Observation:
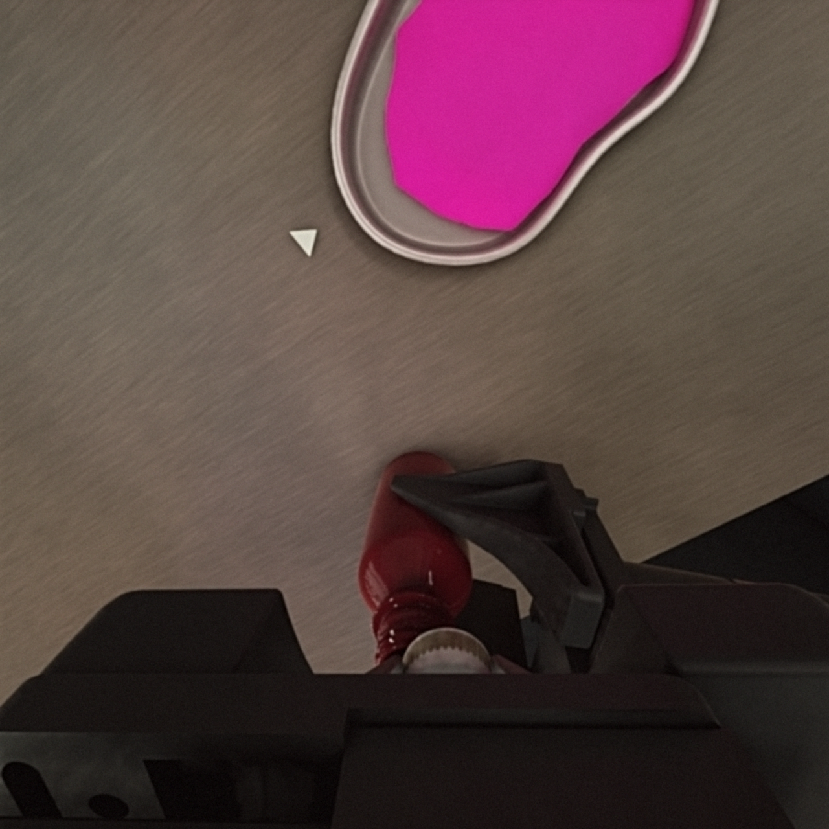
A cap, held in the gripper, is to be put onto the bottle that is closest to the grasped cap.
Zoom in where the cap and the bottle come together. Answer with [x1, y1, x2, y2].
[310, 510, 570, 770]
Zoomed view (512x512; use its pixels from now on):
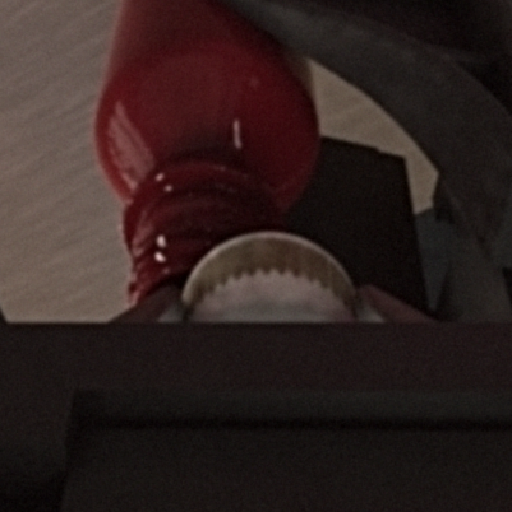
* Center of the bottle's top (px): (198,315)
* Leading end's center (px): (269,313)
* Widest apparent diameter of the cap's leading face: 177 px
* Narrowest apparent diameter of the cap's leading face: 161 px
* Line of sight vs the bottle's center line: 49°
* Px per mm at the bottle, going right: 5.5
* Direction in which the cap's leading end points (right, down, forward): [0.03, -0.12, 0.99]
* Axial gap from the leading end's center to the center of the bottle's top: 6.8 mm
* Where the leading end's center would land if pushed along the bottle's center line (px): (267,280)

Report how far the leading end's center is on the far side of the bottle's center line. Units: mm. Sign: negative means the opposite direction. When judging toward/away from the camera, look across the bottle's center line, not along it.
-8.8

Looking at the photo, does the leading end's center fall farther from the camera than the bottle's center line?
No

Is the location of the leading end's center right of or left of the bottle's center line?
Right

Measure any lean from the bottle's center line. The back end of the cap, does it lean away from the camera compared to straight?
No
